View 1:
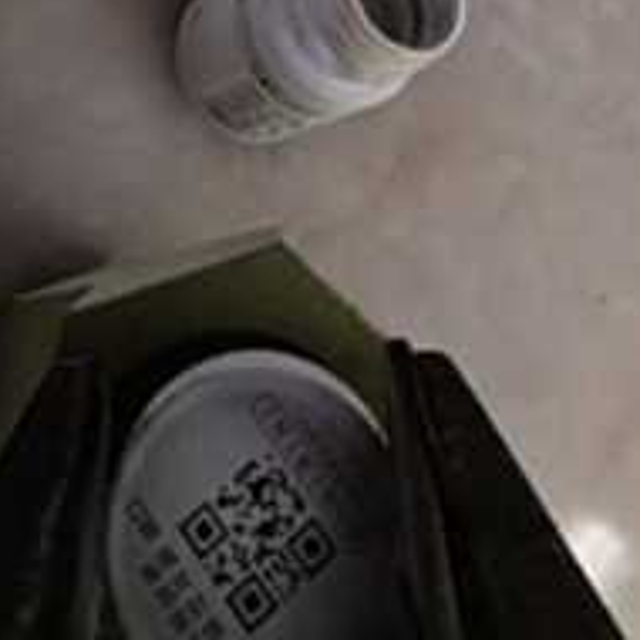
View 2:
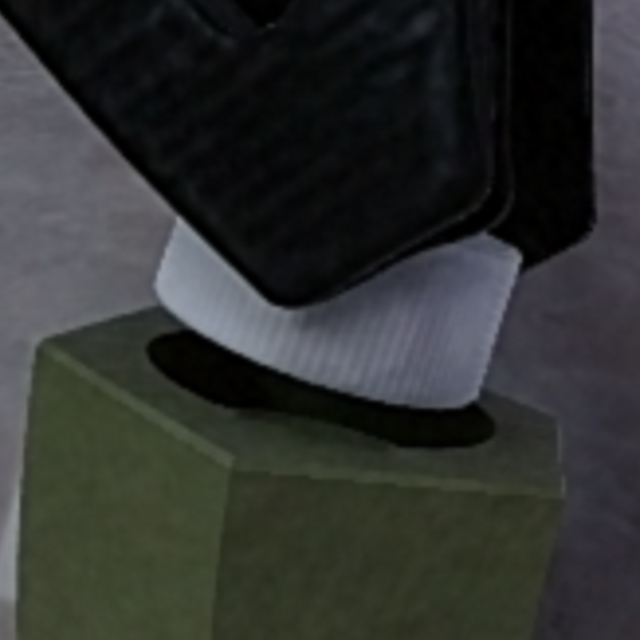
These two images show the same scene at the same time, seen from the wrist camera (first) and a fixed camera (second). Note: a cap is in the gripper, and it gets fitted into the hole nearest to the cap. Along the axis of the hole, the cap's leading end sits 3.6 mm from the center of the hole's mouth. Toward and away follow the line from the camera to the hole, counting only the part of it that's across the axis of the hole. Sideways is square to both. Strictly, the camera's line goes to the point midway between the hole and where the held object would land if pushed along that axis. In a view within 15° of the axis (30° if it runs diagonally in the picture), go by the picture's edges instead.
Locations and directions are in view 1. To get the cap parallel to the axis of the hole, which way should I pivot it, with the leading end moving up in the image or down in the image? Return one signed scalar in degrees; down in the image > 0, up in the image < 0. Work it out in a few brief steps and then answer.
Leading end at [258, 511]
10 mm back along its center line: [257, 535]
If it were straight, that would be at [260, 548]
The difference has a component of 13.3 px up in the image
At about 14.07 px/mm, that's 13.3 / 14.07 = 0.9 mm
Its back end leans asin(0.9 / 10) = 5° that way, so its leading end points down in the image
Answer: -5

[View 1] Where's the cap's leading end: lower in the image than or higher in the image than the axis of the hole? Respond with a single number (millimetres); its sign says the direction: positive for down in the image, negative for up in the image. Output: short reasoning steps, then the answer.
Leading end at [258, 511], hole at [234, 496]
Gap along the axis ≈ 3.6 mm
Pushed straight in, it lands at [258, 499]
Its miss has a component of 3.0 px down in the image
Scale that way ≈ 12.17 px/mm
Offset = 3.0 / 12.17 = 0.2 mm
Answer: 0.2
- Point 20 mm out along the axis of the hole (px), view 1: [232, 573]
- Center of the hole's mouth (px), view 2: [323, 382]
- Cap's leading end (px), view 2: [316, 337]
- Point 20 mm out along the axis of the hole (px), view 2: [392, 126]
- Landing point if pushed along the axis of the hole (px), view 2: [305, 384]

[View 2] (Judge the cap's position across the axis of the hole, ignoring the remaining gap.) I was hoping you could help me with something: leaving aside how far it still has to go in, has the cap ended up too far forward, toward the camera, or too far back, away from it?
forward
